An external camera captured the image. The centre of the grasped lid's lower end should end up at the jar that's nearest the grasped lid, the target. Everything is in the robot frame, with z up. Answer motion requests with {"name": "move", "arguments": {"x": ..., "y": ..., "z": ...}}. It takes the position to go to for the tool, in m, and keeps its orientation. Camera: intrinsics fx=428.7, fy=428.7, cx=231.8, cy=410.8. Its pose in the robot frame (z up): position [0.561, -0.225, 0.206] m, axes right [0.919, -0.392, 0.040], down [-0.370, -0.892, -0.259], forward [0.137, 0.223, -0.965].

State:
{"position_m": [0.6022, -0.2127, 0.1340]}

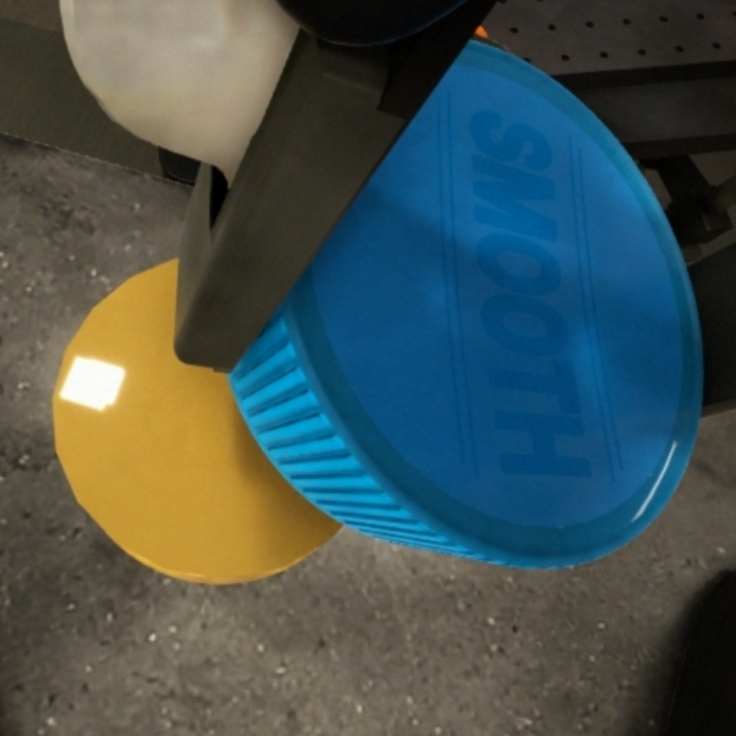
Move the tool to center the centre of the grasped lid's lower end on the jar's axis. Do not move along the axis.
{"name": "move", "arguments": {"x": 0.5687, "y": -0.2075, "z": 0.1340}}
